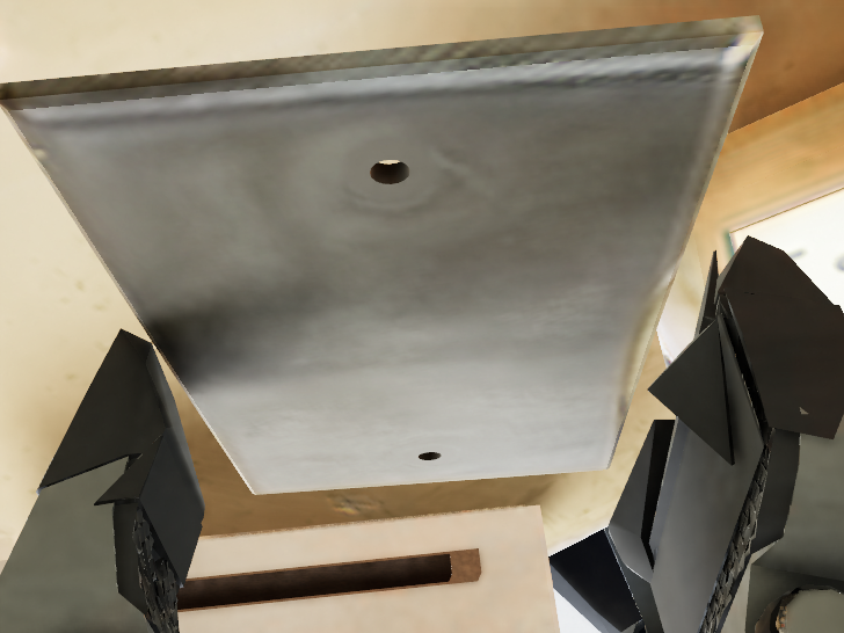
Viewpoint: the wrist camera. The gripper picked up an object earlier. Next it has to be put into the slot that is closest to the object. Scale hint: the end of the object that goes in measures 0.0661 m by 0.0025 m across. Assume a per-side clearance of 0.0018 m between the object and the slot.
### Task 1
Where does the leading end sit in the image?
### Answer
(430, 477)

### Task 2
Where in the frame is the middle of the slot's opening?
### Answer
(287, 584)

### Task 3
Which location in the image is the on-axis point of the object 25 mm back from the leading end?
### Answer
(425, 426)

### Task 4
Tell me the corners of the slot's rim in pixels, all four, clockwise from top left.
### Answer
(125, 587), (449, 553), (452, 581), (122, 615)

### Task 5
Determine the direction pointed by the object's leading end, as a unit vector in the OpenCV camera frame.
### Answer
[0.03, 0.45, 0.89]

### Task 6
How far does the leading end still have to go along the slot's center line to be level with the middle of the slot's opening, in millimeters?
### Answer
37.2 mm

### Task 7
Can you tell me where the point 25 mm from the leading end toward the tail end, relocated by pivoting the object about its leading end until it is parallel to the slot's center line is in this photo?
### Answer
(422, 410)

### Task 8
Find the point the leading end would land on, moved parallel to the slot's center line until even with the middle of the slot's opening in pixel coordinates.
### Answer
(439, 553)

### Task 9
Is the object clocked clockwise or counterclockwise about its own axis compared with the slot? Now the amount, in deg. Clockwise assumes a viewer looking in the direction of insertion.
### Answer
Clockwise, 2°

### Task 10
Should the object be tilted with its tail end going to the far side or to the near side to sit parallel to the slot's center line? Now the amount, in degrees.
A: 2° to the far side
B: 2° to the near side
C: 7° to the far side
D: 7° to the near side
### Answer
C

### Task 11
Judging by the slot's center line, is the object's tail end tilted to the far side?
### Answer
No
